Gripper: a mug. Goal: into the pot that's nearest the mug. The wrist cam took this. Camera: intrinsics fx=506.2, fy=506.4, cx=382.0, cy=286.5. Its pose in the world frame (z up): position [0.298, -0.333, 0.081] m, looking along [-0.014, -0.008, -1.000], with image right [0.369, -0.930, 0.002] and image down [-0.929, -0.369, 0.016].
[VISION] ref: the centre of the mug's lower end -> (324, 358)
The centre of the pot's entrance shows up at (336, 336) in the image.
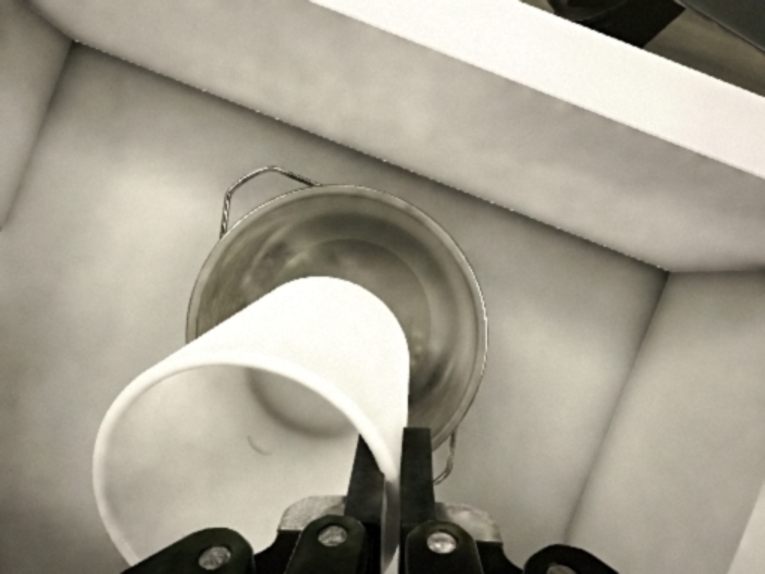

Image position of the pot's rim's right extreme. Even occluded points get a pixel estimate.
(479, 336)

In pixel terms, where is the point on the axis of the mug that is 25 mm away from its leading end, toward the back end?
(308, 387)

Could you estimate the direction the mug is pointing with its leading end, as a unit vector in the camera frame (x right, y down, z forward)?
[0.11, -0.25, 0.96]

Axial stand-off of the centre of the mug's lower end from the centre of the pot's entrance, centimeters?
Hard to tell from nearly end-on: roughly 0 to 2 cm. A look from the side would help.

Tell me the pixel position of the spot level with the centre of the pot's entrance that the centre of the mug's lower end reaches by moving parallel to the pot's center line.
(327, 355)

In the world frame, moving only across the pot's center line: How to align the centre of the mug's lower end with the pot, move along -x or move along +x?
+x

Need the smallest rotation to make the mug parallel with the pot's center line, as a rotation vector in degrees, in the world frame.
[1, 15, 0]

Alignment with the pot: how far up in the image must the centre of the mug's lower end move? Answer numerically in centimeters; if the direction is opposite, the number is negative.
0.8

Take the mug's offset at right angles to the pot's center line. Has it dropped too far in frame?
Yes

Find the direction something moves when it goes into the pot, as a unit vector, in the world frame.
[0.00, 0.00, -1.00]

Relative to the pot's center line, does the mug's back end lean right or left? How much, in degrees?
6.5° left

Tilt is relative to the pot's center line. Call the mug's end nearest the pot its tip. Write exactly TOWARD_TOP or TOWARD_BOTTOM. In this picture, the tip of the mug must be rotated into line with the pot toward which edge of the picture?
TOWARD_BOTTOM

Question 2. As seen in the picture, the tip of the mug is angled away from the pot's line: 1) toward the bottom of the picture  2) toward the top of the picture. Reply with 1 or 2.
2

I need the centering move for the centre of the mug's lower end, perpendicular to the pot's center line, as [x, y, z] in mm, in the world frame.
[8.4, -0.8, 0.0]

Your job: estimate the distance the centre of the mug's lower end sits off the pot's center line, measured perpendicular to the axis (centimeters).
0.8
